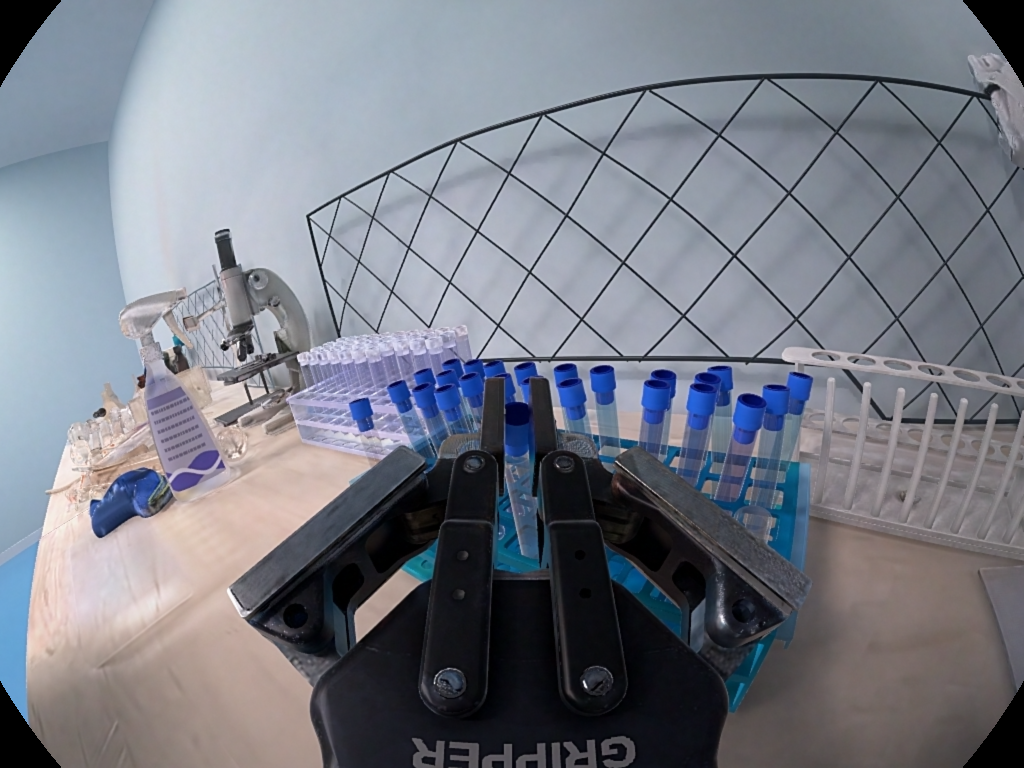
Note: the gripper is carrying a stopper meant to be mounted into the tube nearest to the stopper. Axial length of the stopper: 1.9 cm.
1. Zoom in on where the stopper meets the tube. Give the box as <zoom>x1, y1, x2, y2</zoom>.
<zoom>460, 380, 560, 480</zoom>
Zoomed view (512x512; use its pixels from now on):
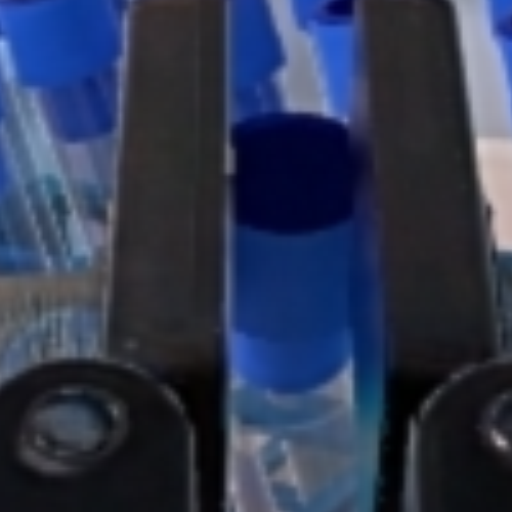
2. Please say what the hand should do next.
Tilt the stopper's top 7° left and 20° to the far side, pivoting on its lower end. Then slide it straight in.
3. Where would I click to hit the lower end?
(288, 352)
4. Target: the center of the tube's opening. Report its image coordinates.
(289, 395)
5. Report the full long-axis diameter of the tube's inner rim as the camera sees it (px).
128 px
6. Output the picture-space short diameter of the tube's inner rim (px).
61 px
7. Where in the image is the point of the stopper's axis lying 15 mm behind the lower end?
(289, 209)
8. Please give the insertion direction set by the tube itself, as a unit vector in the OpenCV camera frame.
[0.16, 0.93, 0.32]
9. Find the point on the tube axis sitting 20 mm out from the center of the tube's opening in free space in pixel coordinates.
(246, 160)
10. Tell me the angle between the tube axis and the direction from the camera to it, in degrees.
61°
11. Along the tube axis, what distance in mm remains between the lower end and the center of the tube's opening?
3.9 mm
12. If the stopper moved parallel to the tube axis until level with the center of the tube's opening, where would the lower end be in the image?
(296, 396)
